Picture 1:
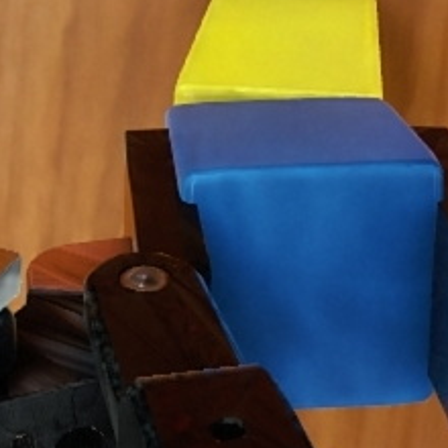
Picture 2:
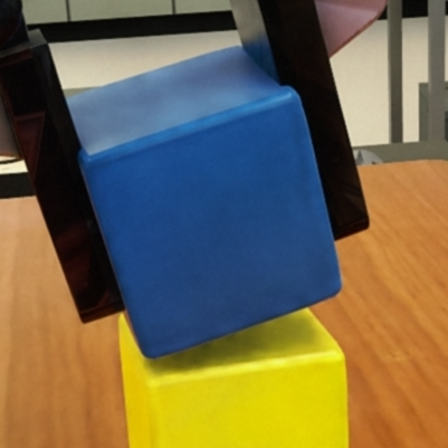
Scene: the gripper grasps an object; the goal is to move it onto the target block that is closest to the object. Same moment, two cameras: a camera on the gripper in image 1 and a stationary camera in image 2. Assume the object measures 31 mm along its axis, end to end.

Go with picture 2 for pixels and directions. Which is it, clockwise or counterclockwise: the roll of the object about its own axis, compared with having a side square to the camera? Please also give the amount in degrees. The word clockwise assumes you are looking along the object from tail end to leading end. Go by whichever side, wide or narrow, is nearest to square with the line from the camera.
counterclockwise, 8 degrees
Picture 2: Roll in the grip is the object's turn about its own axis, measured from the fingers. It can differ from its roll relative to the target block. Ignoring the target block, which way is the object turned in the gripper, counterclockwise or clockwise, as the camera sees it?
It's turned counterclockwise in the gripper.
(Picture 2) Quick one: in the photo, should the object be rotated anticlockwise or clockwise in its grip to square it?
It should be rotated clockwise in its grip.
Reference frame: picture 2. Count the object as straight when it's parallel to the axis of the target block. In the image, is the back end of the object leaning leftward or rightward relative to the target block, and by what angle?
Leftward, 11°
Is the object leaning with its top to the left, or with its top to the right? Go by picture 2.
Top to the left
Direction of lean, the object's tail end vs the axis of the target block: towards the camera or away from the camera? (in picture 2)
towards
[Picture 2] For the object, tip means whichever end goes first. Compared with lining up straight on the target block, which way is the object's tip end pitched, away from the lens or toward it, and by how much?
Away from the lens, 6°
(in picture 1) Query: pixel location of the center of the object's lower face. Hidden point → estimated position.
(272, 203)
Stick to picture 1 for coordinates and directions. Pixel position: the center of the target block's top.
(273, 188)
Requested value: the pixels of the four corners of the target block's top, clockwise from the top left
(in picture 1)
(172, 85), (384, 95), (372, 288), (171, 274)
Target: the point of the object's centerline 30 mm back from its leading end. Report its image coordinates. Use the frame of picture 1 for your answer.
(310, 291)
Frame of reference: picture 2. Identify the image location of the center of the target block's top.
(225, 327)
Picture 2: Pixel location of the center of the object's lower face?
(222, 289)
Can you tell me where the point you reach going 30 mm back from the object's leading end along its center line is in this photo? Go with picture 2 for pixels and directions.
(170, 100)
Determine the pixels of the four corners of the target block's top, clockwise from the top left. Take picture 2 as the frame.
(115, 306), (293, 283), (348, 350), (144, 379)
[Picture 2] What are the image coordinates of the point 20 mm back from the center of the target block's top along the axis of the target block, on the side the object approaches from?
(217, 199)
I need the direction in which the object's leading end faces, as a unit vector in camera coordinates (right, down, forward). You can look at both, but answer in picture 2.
[0.23, 0.87, 0.44]
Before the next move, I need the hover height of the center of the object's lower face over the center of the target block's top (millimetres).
6.2 mm
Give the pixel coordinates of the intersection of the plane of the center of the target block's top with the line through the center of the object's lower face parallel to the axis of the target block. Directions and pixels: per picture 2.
(225, 328)
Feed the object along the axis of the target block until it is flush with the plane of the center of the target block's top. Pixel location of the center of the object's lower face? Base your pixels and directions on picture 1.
(275, 185)
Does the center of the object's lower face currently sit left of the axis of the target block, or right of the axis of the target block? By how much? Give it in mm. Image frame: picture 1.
right, 0.2 mm
